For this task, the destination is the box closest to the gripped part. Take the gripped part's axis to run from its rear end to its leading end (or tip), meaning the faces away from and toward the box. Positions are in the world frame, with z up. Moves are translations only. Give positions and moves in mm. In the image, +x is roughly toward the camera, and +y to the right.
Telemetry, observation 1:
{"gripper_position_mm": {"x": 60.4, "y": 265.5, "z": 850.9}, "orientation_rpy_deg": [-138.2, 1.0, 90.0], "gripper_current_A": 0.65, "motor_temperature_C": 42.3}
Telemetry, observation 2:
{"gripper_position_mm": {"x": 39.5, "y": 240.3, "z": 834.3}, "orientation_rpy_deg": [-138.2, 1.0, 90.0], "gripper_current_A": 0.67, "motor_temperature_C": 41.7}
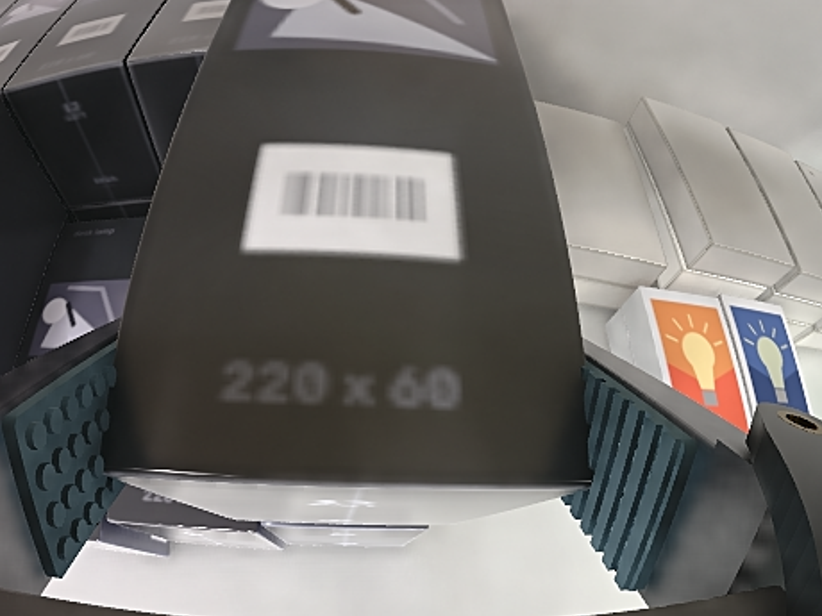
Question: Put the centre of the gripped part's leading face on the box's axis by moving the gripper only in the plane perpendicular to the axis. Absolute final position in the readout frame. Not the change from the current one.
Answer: {"x": 34.9, "y": 241.0, "z": 834.3}
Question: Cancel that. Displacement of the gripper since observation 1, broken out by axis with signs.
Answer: {"x": -20.9, "y": -25.2, "z": -16.6}
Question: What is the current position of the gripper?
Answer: {"x": 39.5, "y": 240.3, "z": 834.3}
